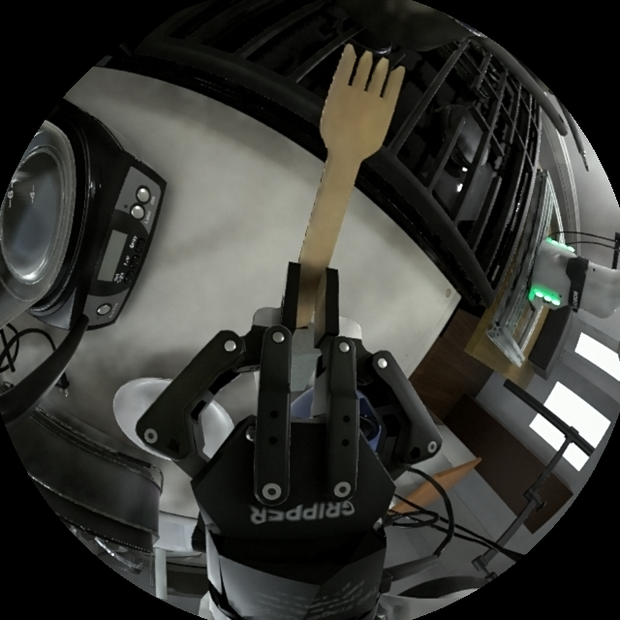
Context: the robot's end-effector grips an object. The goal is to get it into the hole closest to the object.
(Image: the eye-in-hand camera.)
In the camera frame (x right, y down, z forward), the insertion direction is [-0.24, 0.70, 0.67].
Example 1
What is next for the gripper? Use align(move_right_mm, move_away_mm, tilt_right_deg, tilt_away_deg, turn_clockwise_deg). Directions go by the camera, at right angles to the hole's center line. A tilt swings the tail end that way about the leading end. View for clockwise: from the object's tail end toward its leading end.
align(0.0, -0.2, 1, 1, -3)

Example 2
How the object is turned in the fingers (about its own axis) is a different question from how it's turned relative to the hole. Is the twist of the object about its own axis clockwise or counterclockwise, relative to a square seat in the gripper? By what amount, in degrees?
9 degrees counterclockwise

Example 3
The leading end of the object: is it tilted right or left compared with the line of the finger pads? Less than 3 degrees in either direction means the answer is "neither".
neither
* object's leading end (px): [295, 326]
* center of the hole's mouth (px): [295, 327]
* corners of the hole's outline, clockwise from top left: [282, 326], [308, 326], [308, 329], [282, 329]
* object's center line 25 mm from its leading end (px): [303, 300]
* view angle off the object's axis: 42 degrees
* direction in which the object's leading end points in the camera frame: [-0.23, 0.69, 0.68]
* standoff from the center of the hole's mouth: 0.7 mm
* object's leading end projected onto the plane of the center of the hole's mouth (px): [295, 327]
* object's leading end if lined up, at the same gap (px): [295, 326]
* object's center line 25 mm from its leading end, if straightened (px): [304, 300]
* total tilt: 1 degree
